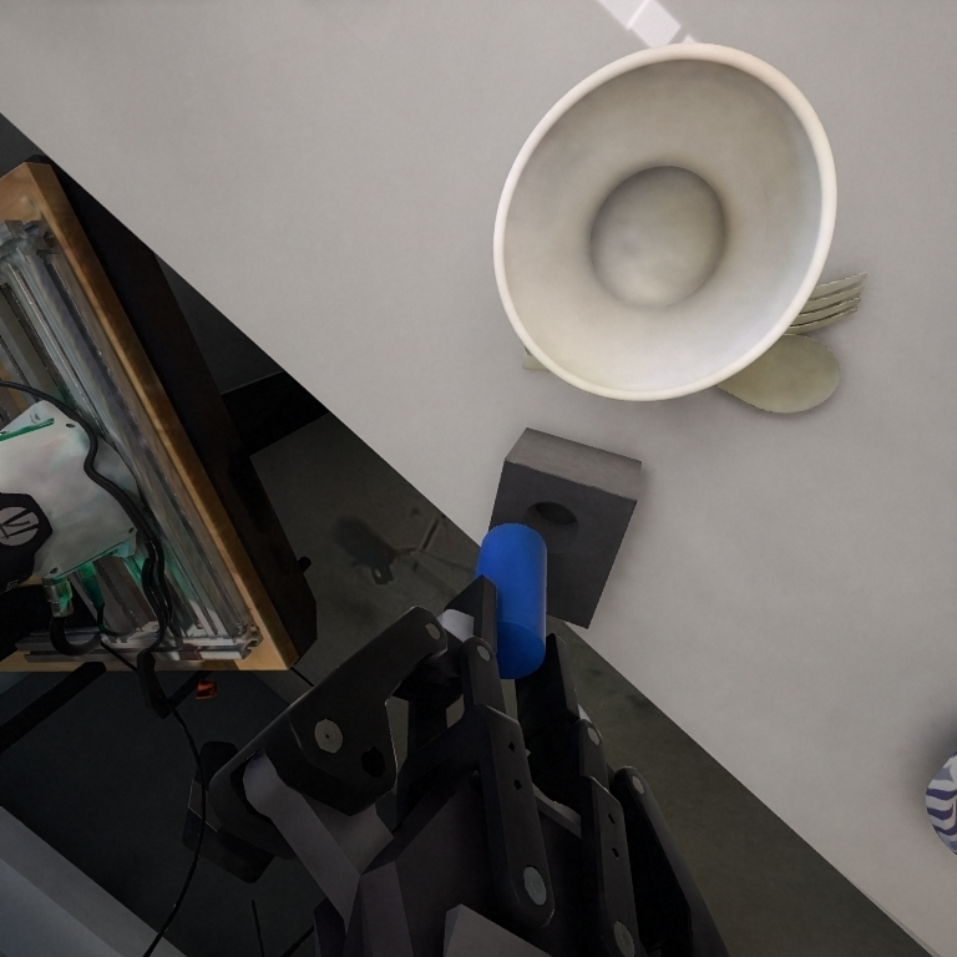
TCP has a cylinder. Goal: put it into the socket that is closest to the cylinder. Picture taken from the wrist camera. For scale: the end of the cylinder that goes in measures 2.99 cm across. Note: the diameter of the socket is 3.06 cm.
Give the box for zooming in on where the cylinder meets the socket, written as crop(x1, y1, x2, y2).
crop(390, 450, 660, 720)
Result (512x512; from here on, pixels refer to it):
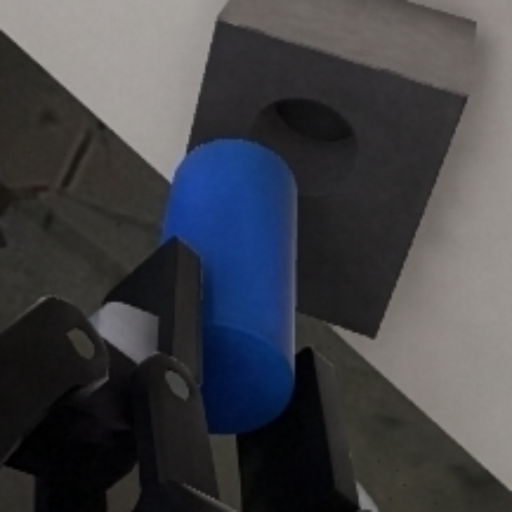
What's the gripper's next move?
Swing the cylinder's rear end 11.9 degrees to the left, pivoting on its leading end. Shift the cylinder 11.6 mm to the right and 3.2 mm away from the viewer. Then push it straight in.
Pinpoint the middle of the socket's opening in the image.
x=302, y=148
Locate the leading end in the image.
x=234, y=190
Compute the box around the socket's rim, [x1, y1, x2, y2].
[247, 97, 359, 196]
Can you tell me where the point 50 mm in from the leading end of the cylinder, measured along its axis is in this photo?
x=219, y=345
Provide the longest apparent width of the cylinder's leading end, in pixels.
124 px
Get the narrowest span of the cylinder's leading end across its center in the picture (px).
99 px
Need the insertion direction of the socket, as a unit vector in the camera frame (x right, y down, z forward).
[0.31, -0.41, 0.86]
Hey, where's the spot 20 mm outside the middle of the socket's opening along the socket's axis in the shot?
x=286, y=187
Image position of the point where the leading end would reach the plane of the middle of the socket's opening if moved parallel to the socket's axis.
x=266, y=121
